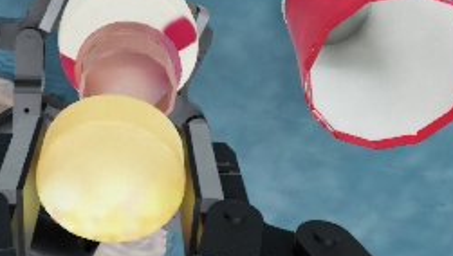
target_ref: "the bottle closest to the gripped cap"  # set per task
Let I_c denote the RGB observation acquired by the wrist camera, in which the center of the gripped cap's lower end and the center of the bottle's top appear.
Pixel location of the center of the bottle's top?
[127, 92]
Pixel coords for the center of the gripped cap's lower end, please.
[114, 150]
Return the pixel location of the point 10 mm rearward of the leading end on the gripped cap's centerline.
[112, 172]
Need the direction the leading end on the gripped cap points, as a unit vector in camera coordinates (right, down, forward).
[0.01, -0.47, 0.88]
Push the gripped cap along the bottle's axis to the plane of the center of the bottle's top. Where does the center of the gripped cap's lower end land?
[117, 87]
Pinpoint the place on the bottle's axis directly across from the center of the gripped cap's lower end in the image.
[126, 156]
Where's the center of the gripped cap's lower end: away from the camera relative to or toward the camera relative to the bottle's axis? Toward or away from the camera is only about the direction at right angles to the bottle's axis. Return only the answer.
Toward
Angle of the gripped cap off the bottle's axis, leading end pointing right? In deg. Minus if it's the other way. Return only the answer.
0
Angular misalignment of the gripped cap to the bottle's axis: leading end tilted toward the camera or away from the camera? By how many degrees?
3 deg toward
